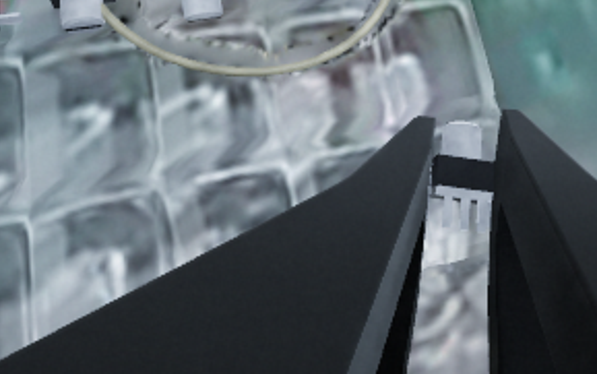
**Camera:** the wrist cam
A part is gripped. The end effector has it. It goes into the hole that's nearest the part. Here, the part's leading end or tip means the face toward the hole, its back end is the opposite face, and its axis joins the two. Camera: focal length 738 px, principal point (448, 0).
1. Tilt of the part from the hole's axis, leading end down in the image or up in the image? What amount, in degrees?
1 degree up
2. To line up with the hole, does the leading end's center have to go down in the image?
No
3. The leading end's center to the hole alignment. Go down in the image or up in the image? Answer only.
Up
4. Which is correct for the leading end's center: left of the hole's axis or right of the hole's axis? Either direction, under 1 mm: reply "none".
Left
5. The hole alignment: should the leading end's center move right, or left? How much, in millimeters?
5.3 mm right
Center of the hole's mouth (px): (464, 179)
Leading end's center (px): (450, 185)
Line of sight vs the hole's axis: 21 degrees
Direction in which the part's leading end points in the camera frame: [-0.27, 0.40, 0.87]
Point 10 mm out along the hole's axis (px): (482, 166)
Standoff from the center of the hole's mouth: 9.4 mm
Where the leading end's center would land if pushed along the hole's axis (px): (435, 196)
